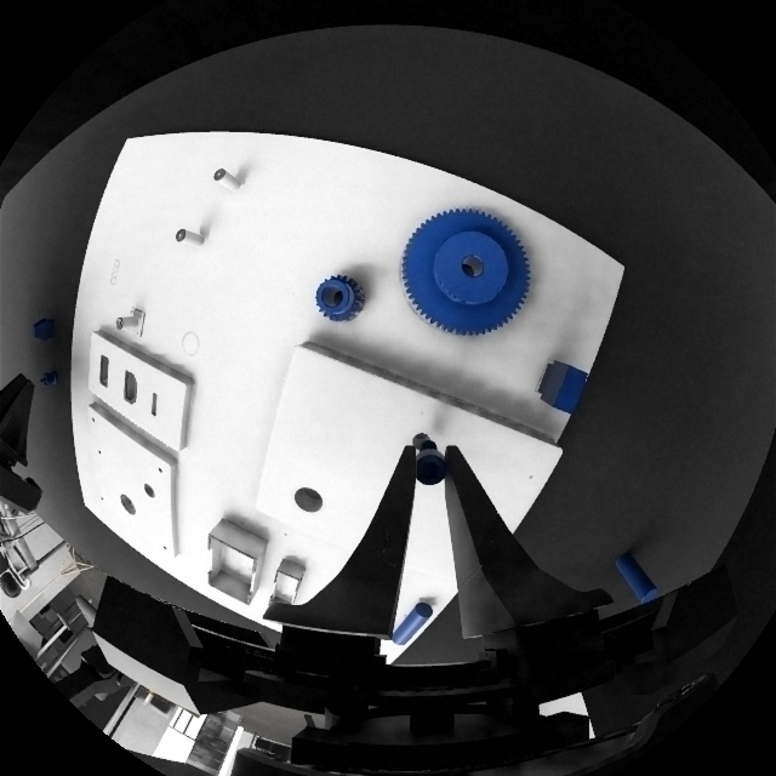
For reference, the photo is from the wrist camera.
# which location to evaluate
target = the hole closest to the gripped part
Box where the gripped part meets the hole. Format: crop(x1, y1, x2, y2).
crop(350, 380, 480, 510)
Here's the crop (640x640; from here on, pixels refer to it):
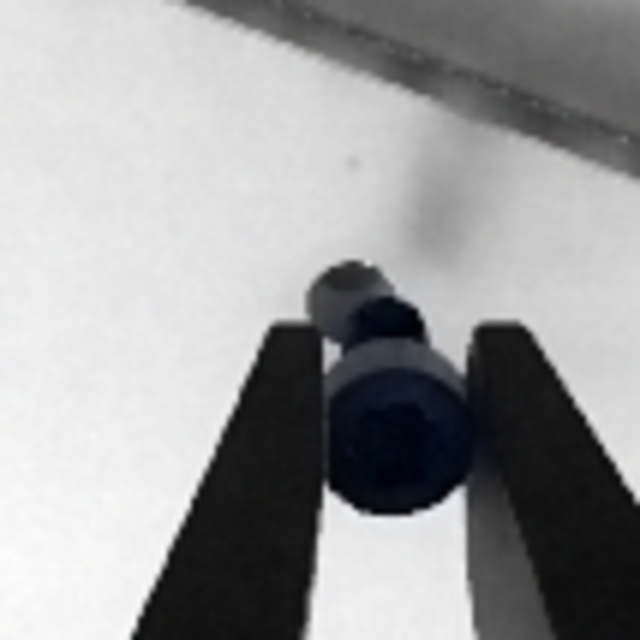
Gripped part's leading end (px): [383, 334]
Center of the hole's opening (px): [352, 304]
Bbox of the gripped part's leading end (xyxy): [340, 293, 426, 374]
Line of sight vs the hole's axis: 22.6°
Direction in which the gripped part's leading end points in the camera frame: [0.09, -0.12, 0.99]
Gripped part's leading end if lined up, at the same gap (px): [354, 335]
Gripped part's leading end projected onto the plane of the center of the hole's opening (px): [379, 303]

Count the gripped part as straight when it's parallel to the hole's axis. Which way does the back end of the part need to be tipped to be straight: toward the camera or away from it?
The back end needs to be tipped away from the camera.

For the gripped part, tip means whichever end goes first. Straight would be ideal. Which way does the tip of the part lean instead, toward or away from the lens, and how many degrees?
Away from the lens, 5.8°

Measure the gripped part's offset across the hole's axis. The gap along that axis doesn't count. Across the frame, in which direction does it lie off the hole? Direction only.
right

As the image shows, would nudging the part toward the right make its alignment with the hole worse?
Yes
